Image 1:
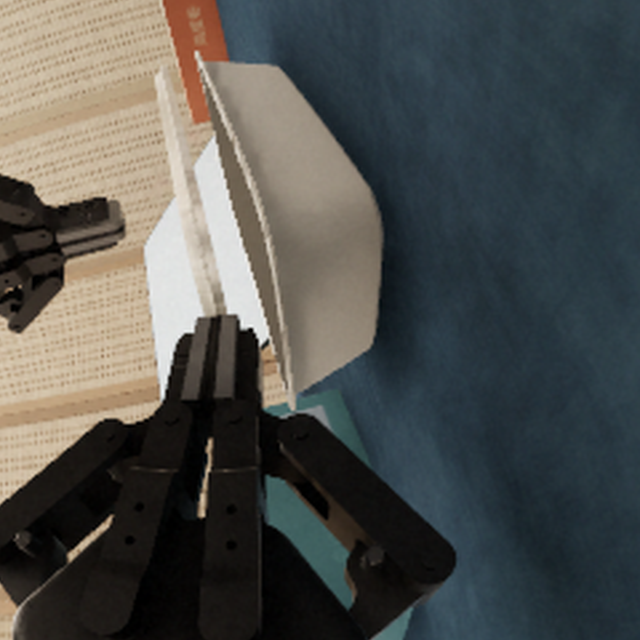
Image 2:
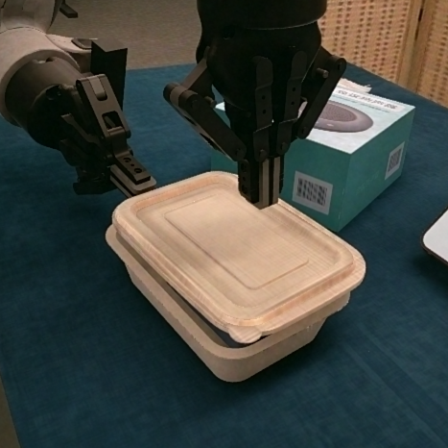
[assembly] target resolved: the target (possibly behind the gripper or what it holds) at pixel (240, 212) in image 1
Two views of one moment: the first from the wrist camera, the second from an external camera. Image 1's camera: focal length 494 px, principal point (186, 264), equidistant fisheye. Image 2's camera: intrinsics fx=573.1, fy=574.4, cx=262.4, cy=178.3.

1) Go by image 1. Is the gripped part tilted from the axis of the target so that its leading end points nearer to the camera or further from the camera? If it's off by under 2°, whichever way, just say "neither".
neither
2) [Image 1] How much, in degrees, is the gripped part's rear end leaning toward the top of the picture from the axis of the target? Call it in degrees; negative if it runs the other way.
+1
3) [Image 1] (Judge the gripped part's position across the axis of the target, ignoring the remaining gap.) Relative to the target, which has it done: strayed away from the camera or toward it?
away
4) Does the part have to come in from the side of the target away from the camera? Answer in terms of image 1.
Yes
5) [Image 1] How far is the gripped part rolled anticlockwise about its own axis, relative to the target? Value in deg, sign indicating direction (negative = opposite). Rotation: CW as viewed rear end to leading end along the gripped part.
+1
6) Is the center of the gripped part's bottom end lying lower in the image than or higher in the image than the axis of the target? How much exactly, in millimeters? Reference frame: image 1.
0 mm
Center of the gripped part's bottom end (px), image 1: (204, 221)
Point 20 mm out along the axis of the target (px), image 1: (202, 221)
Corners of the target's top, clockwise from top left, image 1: (191, 38), (269, 229), (295, 433), (229, 205)
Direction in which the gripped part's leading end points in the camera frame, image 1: [0.97, -0.23, -0.05]
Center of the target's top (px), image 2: (222, 259)
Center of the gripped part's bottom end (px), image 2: (233, 240)
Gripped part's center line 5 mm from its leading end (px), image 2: (233, 234)
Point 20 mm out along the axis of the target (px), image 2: (224, 237)
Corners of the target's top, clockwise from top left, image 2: (91, 227), (221, 187), (368, 294), (225, 372)
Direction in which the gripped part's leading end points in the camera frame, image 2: [-0.05, 0.88, 0.48]
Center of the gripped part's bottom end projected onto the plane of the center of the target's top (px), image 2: (232, 260)
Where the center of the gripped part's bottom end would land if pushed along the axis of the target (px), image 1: (240, 212)
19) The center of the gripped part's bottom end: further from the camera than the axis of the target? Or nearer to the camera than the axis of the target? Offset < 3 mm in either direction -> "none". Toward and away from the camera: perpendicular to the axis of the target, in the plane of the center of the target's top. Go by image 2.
none
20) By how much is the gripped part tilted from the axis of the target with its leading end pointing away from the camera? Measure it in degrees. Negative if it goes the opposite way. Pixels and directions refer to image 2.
+1
